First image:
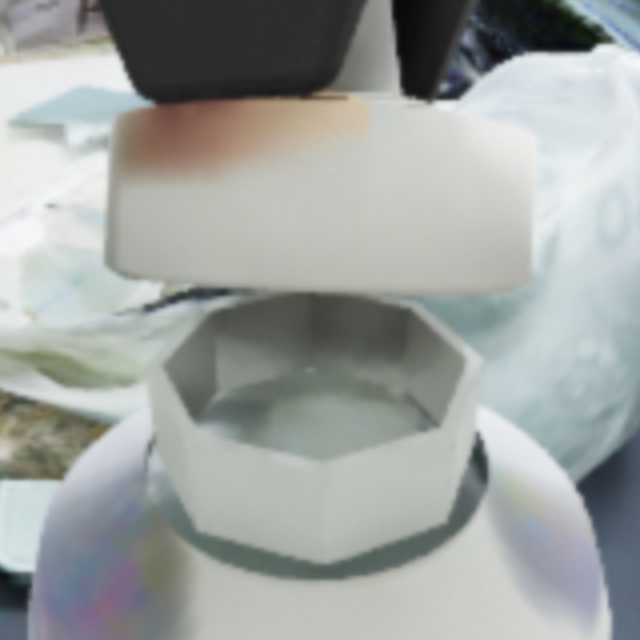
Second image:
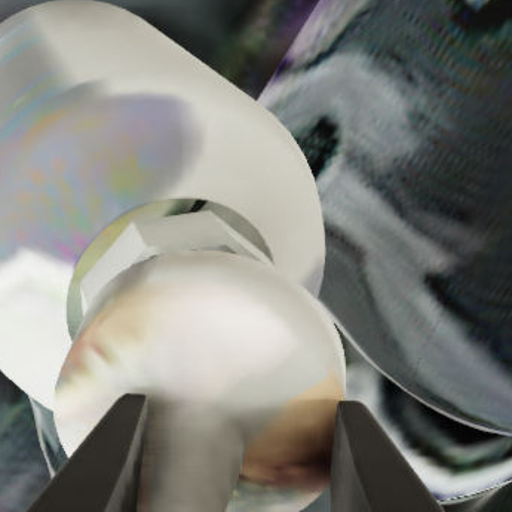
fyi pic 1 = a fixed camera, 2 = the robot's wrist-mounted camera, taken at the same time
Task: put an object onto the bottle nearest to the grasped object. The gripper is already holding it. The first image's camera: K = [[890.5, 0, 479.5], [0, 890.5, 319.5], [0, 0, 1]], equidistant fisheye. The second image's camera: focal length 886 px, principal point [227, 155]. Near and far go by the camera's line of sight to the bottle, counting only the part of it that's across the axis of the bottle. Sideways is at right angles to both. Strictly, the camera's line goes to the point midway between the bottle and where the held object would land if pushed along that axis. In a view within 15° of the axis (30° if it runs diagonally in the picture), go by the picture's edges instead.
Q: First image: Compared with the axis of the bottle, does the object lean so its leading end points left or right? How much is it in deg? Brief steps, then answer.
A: Leading end at [316, 279]
10 mm back along its center line: [322, 164]
If it were straight, that would be at [318, 172]
The difference has a component of 3.7 px right
At about 11.77 px/mm, that's 3.7 / 11.77 = 0.3 mm
Its back end leans asin(0.3 / 10) = 2° that way, so its leading end points left
Answer: 2° left
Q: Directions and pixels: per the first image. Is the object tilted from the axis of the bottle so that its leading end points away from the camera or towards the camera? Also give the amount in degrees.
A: 25° towards
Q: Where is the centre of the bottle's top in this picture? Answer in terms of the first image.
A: [315, 362]
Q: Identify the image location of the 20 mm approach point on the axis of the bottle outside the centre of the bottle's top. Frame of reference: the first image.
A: [317, 157]
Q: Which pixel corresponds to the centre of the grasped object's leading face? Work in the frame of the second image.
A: [210, 361]
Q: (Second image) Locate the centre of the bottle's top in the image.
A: [193, 333]
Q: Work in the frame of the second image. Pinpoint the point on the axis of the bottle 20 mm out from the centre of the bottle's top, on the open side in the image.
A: [234, 407]
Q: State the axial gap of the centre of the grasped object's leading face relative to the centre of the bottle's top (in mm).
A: 8.7
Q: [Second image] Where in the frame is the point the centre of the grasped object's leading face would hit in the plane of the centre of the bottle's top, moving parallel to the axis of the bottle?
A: [193, 331]
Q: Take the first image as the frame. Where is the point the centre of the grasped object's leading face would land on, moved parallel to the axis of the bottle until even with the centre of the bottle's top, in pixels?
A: [316, 363]
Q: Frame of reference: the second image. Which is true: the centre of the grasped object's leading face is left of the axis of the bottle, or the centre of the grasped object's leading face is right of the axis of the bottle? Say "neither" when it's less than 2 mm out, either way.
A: neither
